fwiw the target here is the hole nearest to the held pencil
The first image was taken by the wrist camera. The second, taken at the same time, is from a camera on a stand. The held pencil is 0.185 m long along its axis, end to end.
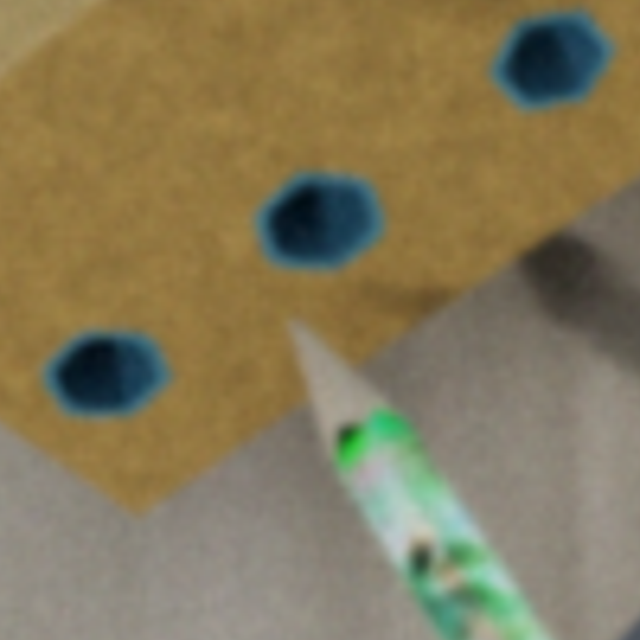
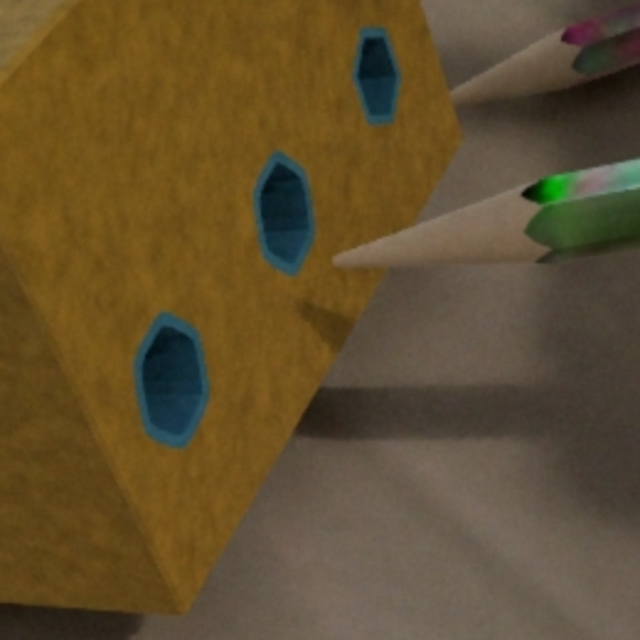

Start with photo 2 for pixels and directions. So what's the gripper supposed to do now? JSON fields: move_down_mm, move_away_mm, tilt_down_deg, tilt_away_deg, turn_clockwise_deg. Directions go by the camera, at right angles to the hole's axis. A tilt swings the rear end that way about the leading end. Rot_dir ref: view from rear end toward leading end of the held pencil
{"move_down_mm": -4.7, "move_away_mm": 3.8, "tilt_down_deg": 7, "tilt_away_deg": -11, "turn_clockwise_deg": 0}
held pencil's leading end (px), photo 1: (294, 323)
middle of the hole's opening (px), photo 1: (320, 222)
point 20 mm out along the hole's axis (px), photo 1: (361, 382)
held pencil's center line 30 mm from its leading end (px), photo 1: (426, 533)
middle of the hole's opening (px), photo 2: (284, 213)
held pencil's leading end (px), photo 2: (334, 262)
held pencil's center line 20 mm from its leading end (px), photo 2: (554, 220)
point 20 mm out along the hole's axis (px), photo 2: (482, 199)
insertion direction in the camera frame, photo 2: [-0.83, 0.01, 0.56]
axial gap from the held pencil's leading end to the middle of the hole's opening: 7.0 mm
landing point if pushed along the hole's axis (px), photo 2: (267, 265)
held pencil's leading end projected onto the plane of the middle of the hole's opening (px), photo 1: (282, 269)
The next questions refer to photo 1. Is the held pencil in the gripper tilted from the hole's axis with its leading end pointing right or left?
left
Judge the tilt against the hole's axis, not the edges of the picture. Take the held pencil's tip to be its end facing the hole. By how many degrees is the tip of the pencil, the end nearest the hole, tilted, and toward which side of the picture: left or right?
12° to the left
